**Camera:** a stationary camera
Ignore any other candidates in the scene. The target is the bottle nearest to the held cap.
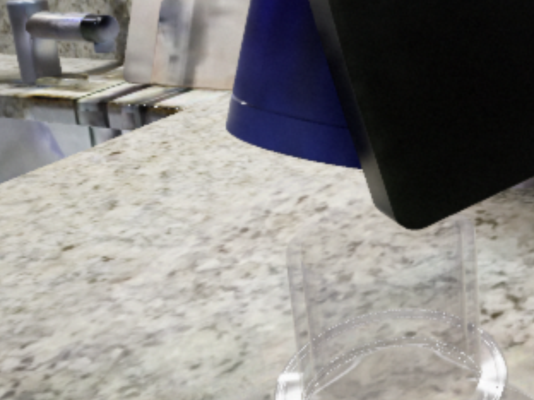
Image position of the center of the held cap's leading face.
(355, 145)
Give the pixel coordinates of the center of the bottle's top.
(382, 240)
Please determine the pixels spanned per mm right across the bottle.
7.6
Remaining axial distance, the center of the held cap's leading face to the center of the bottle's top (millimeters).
14.7 mm
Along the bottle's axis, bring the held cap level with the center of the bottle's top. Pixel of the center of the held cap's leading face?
(364, 252)
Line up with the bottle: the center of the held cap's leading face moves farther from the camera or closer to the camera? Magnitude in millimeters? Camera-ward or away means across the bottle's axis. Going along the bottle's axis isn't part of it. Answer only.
farther, 2.9 mm
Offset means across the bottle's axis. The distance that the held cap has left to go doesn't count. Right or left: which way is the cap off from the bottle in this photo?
It's off to the left.
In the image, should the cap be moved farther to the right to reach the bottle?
Yes
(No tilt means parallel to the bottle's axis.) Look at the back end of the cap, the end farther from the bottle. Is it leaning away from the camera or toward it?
Away
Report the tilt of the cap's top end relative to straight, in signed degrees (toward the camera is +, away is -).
-10°
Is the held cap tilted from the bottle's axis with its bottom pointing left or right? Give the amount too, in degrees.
left, 15°
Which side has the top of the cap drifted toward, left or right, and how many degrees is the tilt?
Right, 15°
